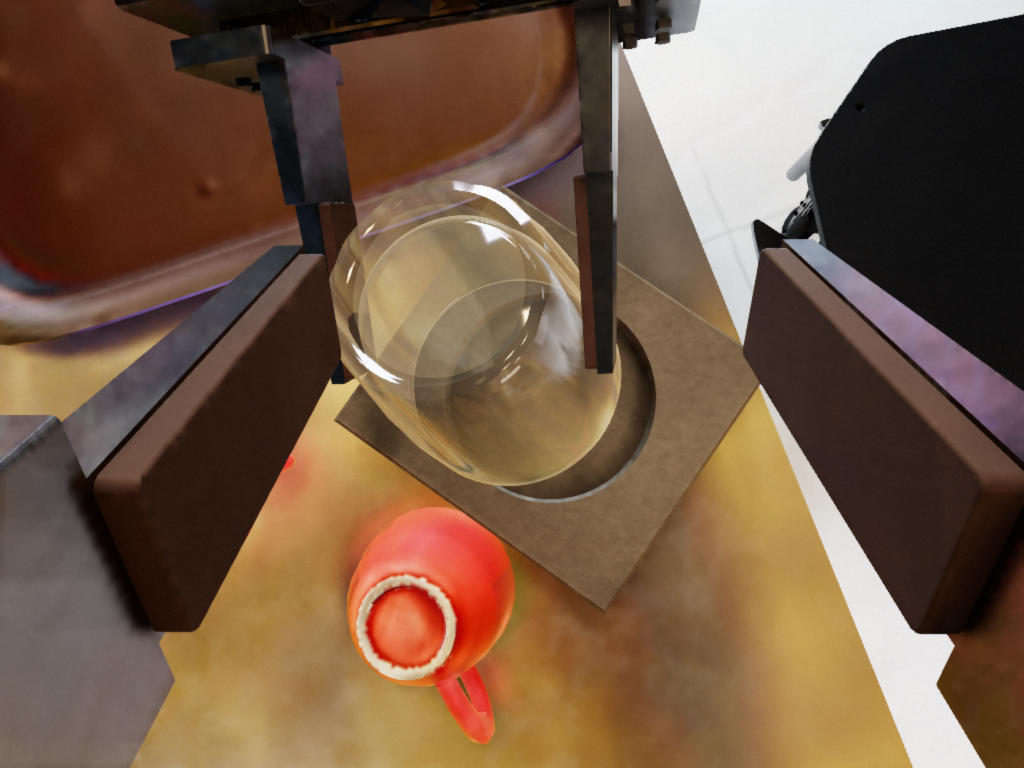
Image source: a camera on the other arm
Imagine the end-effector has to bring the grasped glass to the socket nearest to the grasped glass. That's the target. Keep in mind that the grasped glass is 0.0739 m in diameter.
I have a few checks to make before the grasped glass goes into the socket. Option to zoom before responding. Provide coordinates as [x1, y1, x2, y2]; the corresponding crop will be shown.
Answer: [170, 110, 720, 660]
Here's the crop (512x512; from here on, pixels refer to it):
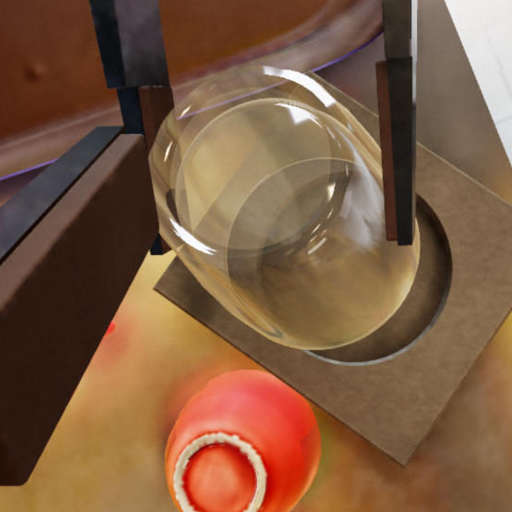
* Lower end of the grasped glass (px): (317,248)
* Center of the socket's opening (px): (354,266)
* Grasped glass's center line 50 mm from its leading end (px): (279,203)
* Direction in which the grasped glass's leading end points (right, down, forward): [0.22, 0.25, 0.94]
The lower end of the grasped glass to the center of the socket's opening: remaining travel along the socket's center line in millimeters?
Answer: Can't tell exactly when looking along the axis: roughly 0 to 22 mm. A side view would help.
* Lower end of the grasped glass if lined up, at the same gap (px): (354,264)
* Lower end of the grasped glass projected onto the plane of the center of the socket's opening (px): (319,251)
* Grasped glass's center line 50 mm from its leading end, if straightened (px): (311,232)
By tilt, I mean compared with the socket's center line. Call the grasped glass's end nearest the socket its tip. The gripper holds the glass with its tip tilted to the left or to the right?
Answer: The tip is tilted to the right.
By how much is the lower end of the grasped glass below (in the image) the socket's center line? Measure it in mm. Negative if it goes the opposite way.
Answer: -6.0
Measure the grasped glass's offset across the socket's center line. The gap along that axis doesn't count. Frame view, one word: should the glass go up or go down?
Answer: down
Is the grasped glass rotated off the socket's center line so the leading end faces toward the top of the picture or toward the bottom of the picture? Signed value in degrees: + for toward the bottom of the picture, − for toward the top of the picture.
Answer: +10
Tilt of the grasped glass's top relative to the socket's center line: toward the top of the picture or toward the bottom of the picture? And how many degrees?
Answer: Up, 10 degrees
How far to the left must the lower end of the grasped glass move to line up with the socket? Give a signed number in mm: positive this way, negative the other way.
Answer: -13.4
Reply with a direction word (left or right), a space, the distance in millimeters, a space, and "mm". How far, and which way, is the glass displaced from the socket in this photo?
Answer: left 13.4 mm
